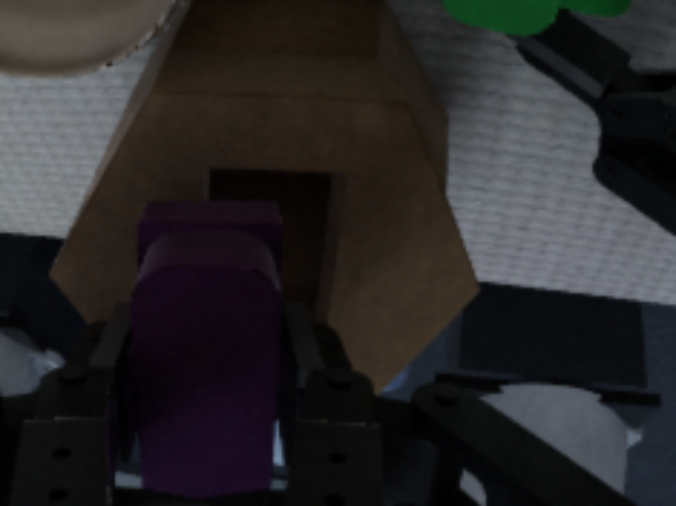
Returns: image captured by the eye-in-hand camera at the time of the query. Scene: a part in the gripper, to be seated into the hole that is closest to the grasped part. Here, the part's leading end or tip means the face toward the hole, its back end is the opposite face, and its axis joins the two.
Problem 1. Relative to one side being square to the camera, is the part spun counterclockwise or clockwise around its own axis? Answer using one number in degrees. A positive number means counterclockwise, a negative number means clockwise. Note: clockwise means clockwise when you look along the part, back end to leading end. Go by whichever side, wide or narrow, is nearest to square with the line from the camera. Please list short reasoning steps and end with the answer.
Across its leading end, its midline runs from (150, 320) to (272, 321)
Square to the camera, that would run from (149, 317) to (272, 324)
So it's rolled about 3° counterclockwise
Answer: 3
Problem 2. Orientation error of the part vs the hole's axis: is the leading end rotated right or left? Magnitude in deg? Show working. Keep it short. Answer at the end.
Leading end at (211, 320)
30 mm back along its center line: (207, 383)
If it were straight, that would be at (204, 405)
The difference has a component of 3.5 px right
At about 4.7 px/mm, that's 3.5 / 4.7 = 0.7 mm
Its back end leans asin(0.7 / 30) = 1° that way, so its leading end points left
Answer: left, 1 deg
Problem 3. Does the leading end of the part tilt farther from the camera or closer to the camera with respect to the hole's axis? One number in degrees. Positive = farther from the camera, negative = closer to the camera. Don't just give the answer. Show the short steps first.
If it were straight, the part would be seen about 37° from end-on
It's seen about 26° from end-on
Its back end leans 37 - 26 = 11° closer to the camera, so its leading end points farther from the camera
Answer: 11
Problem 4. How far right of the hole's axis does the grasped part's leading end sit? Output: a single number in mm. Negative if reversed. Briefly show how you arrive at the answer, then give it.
Leading end at (211, 320), hole at (268, 283)
Gap along the axis ≈ 17.3 mm
Pushed straight in, it lands at (213, 282)
Its miss has a component of 55.0 px left
Scale that way ≈ 3.66 px/mm
Offset = 55.0 / 3.66 = 15.0 mm
Answer: -15.0
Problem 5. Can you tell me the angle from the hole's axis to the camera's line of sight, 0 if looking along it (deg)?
34 deg
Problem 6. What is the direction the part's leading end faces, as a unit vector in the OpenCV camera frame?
[0.03, -0.39, 0.92]
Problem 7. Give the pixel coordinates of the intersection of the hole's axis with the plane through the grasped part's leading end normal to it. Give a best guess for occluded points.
(270, 322)
